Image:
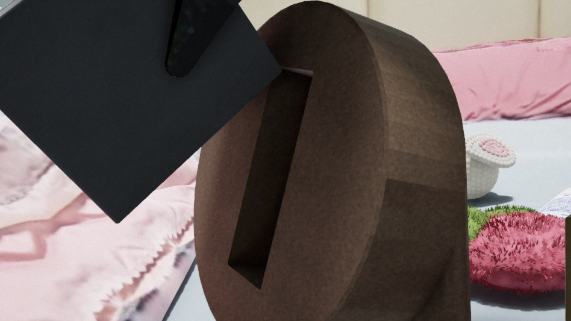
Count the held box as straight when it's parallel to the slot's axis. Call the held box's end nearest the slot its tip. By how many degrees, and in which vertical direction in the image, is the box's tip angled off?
37° down
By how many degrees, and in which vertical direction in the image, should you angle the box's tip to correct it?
37° up
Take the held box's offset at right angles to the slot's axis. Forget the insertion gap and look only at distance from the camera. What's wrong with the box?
Too far from the camera.
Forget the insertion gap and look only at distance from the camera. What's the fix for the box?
Move it toward the camera.
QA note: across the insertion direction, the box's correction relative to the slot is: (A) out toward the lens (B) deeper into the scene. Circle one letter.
A
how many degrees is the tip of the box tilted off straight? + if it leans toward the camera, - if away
-5°
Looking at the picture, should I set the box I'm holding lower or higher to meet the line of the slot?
lower
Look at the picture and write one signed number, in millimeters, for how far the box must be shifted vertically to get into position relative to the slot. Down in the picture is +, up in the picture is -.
+8 mm
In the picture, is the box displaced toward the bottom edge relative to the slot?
No
